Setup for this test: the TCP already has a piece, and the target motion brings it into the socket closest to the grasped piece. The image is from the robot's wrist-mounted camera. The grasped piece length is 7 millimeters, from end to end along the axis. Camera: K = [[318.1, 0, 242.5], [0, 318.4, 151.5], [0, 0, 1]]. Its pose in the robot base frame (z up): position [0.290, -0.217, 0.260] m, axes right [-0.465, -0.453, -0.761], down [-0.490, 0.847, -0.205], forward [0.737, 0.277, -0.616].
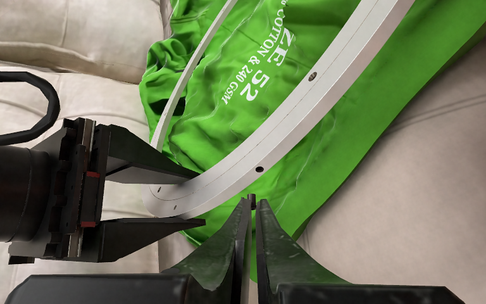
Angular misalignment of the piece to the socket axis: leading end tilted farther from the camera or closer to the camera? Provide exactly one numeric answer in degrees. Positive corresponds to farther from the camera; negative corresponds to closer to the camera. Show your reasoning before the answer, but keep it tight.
If it were straight, the piece would be seen about 49° from end-on
It's seen about 70° from end-on
Its back end leans 70 - 49 = 21° farther from the camera, so its leading end points closer to the camera
Final answer: -21
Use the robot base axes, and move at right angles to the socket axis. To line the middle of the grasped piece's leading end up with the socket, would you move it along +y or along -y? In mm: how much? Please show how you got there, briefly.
Move right ≈ 4.9 mm, along [-0.46, -0.51, -0.73]
Move farther from the camera ≈ 0.2 mm, along [0.09, 0.79, -0.61]
y: 4.9 × -0.51 + 0.2 × 0.79 = -2.3 mm
Final answer: -y, 2.3 mm
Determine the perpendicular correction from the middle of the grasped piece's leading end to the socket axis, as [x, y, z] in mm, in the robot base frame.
[-2.3, -2.4, -3.7]
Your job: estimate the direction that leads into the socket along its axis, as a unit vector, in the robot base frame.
[0.88, -0.34, -0.32]
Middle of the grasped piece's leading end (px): (251, 194)
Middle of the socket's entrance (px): (259, 169)
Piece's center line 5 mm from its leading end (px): (251, 204)
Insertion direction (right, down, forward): [-0.01, -0.66, 0.75]
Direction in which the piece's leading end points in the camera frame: [-0.03, -0.89, 0.46]
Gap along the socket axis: 17.4 mm
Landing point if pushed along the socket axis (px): (250, 169)
